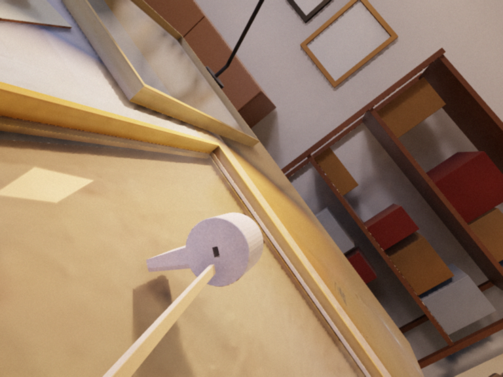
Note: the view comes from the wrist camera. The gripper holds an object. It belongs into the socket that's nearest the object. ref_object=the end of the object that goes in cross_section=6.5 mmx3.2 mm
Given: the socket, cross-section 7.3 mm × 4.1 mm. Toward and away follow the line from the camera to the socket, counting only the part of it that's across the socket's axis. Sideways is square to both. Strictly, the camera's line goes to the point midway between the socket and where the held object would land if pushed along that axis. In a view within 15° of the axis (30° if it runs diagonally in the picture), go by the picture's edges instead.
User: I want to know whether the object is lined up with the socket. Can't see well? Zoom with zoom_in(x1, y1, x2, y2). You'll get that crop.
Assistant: zoom_in(150, 210, 250, 310)
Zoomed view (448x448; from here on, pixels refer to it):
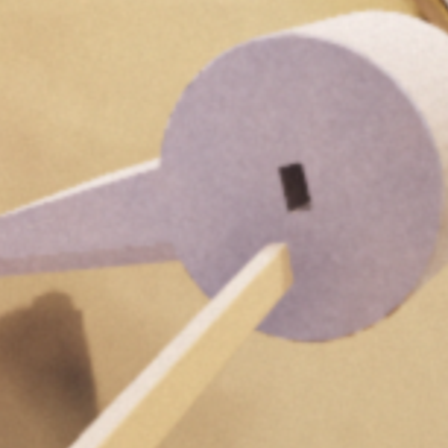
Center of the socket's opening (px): (295, 188)
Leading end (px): (279, 264)
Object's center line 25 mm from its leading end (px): (225, 328)
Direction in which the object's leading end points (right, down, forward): [0.14, -0.05, 0.99]
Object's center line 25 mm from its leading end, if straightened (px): (195, 319)
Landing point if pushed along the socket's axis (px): (320, 238)

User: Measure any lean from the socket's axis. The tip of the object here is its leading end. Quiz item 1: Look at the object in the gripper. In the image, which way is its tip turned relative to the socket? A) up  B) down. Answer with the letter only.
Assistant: A

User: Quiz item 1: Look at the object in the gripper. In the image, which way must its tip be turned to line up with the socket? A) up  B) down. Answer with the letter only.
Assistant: B

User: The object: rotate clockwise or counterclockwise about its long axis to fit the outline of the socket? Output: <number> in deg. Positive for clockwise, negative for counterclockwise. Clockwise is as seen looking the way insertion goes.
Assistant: -3.2

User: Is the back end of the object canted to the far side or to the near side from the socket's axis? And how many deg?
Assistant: 6.9° to the near side

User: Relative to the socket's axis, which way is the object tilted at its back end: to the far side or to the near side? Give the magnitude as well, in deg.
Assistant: 6.9° to the near side

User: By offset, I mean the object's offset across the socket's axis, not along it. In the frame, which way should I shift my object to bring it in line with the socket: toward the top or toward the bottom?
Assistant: top

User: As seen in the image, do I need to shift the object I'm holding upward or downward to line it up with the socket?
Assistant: upward
